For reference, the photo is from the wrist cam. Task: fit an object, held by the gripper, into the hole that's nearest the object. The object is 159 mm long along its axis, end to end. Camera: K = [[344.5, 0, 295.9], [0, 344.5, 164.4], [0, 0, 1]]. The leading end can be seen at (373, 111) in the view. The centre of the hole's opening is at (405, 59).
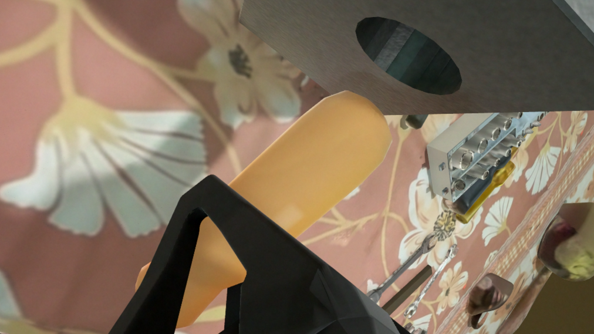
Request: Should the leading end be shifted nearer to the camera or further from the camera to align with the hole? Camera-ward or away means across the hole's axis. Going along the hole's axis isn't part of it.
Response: nearer
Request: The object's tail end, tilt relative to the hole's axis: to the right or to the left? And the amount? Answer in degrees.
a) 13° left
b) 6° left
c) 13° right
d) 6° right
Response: a
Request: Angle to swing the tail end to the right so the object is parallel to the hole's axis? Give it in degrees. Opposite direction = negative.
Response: +13
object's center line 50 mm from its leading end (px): (261, 213)
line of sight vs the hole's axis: 66°
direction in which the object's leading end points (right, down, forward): [0.74, -0.67, -0.01]
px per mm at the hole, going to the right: 3.5
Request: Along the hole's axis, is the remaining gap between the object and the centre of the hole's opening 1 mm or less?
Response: no
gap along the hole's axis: 1.39 cm
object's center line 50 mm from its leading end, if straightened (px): (287, 236)
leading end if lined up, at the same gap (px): (378, 98)
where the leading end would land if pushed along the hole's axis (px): (397, 76)
